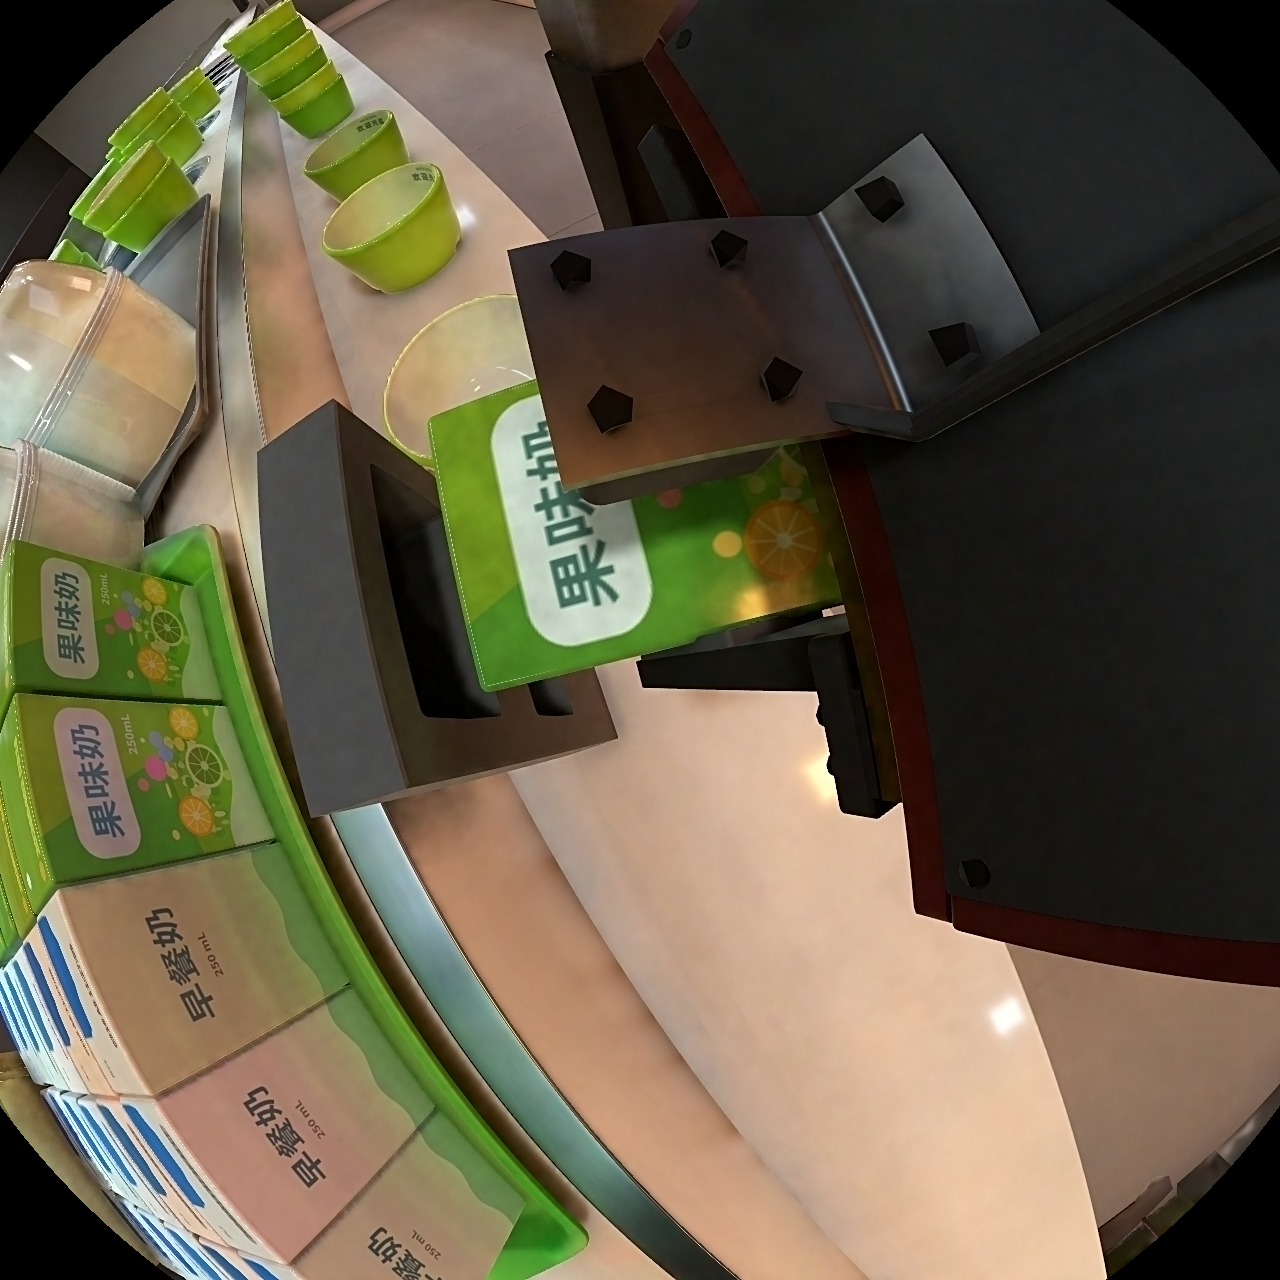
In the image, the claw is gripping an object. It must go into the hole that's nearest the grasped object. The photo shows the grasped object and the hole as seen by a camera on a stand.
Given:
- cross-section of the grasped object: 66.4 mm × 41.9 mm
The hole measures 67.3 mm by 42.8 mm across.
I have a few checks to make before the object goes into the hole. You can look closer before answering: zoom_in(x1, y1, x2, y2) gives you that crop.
zoom_in(210, 150, 970, 910)
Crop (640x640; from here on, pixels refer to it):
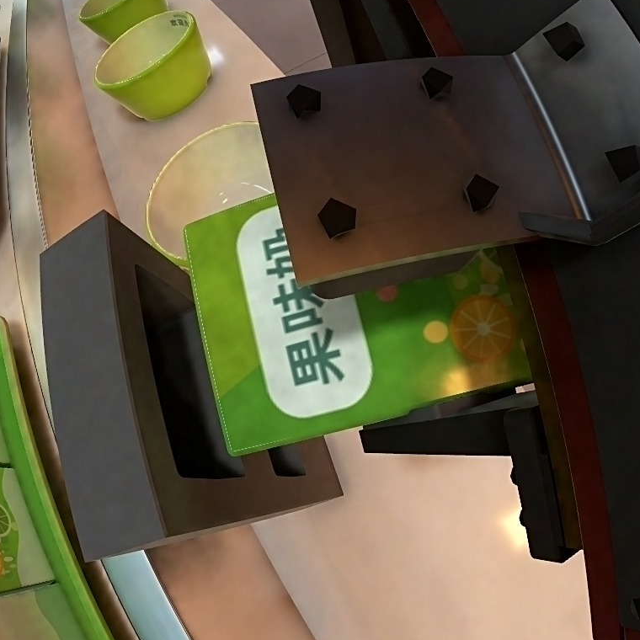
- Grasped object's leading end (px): (228,343)
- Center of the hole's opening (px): (189,375)
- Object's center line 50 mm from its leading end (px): (390,297)
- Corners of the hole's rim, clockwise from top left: (133,260), (199,305), (247,478), (179,479)
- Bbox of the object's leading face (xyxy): [179, 225, 273, 458]
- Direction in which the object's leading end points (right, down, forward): [-0.96, 0.24, 0.11]
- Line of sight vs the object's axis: 70 deg
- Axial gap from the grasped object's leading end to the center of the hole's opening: 1.59 cm
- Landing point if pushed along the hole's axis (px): (185,364)
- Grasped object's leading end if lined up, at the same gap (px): (233,355)
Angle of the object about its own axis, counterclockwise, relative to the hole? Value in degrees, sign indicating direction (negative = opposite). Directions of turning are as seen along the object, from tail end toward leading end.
10
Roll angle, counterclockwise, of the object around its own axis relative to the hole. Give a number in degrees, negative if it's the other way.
10
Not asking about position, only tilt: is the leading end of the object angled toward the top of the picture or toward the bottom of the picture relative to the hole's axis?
Up
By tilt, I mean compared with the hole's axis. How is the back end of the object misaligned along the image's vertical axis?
Tilted down
